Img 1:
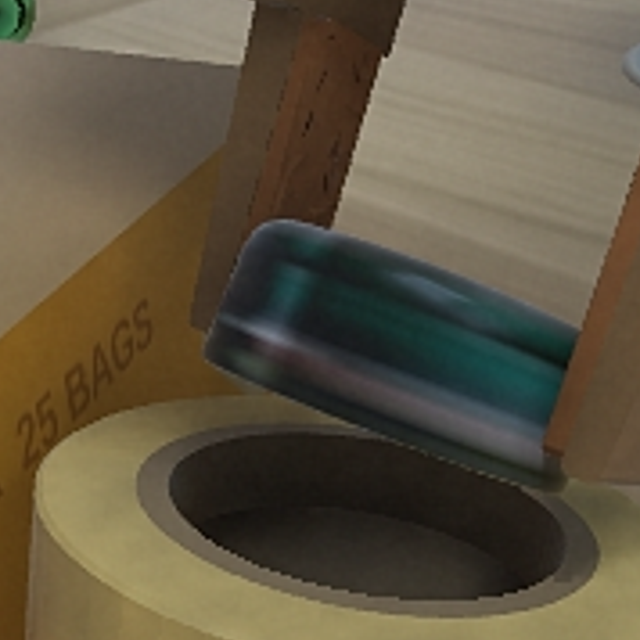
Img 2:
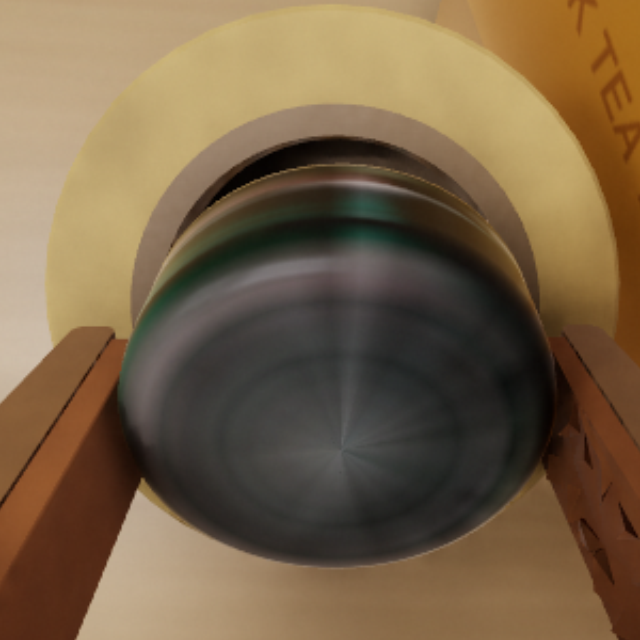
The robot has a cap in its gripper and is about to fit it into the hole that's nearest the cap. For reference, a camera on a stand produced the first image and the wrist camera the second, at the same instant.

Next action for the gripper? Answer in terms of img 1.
Swing the cap's back end 11 degrees left and 17 degrees toward the camera, pivoting on its leading end. Then push it straight in.
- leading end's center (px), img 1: (381, 427)
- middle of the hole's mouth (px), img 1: (369, 506)
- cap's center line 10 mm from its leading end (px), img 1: (415, 338)
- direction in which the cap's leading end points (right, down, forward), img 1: [-0.36, 0.92, 0.15]
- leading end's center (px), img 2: (342, 343)
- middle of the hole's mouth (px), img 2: (338, 319)
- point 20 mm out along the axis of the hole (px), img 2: (336, 370)
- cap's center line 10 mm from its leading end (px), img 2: (343, 402)
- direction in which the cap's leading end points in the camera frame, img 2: [-0.04, -0.57, 0.82]
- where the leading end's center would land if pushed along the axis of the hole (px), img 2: (343, 323)
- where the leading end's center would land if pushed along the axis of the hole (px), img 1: (367, 503)

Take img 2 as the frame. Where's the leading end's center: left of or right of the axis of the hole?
right

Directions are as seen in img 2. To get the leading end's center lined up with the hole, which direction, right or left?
left

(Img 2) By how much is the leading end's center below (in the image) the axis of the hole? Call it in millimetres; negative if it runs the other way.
0.5
